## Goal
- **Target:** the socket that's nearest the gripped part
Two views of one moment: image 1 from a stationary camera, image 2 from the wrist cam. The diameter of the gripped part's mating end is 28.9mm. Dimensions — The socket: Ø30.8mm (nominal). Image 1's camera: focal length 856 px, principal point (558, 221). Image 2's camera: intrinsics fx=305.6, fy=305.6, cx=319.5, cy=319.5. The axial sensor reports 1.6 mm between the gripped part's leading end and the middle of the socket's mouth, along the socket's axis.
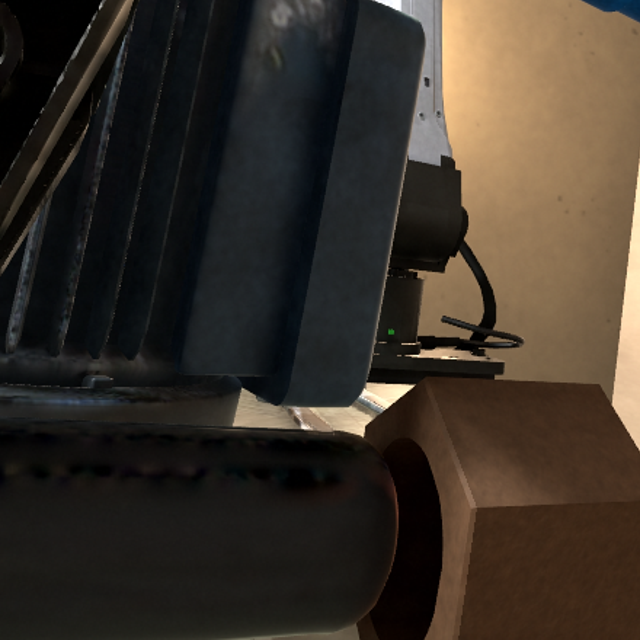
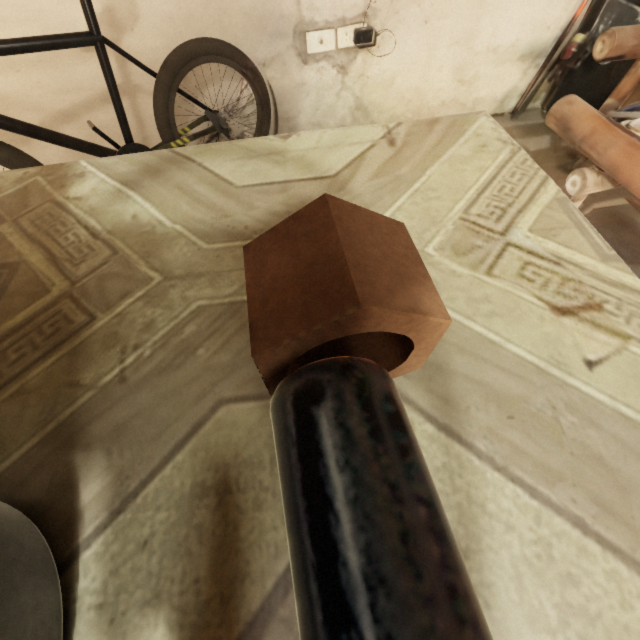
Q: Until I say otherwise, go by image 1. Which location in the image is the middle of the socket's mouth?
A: (398, 543)
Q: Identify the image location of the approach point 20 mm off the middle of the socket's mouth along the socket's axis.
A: (260, 551)
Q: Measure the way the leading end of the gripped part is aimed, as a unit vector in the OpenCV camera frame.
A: [0.83, 0.17, 0.53]
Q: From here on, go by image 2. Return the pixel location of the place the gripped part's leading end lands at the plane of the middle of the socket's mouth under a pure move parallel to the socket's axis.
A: (325, 368)
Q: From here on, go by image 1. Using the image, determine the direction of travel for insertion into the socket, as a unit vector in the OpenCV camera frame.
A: [0.85, 0.13, 0.51]
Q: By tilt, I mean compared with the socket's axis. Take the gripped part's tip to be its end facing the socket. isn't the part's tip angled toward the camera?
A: no
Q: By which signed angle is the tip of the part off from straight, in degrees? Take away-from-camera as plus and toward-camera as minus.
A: +2°
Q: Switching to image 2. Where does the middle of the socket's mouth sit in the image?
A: (351, 364)
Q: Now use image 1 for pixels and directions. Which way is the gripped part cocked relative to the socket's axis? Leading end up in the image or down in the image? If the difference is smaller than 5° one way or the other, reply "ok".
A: ok
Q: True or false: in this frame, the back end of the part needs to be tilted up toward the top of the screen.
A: False
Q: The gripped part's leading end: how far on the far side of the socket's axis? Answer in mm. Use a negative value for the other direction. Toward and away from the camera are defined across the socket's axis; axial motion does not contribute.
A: 5.8
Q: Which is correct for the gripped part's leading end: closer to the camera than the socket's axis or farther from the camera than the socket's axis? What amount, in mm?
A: 5.8 mm farther
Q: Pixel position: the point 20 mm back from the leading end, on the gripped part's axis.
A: (241, 530)
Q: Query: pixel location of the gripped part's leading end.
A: (374, 527)
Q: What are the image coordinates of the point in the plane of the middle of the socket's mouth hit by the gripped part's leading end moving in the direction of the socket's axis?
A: (384, 527)
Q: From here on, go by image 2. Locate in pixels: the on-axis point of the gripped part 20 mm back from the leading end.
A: (348, 465)
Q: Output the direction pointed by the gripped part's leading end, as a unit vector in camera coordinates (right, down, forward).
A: [-0.20, -0.81, 0.55]
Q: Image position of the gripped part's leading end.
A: (326, 375)
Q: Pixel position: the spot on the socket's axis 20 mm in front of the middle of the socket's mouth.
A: (374, 451)
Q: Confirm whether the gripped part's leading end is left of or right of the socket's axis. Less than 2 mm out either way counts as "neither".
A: Left
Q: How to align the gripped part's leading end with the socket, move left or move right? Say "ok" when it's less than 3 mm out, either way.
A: Right
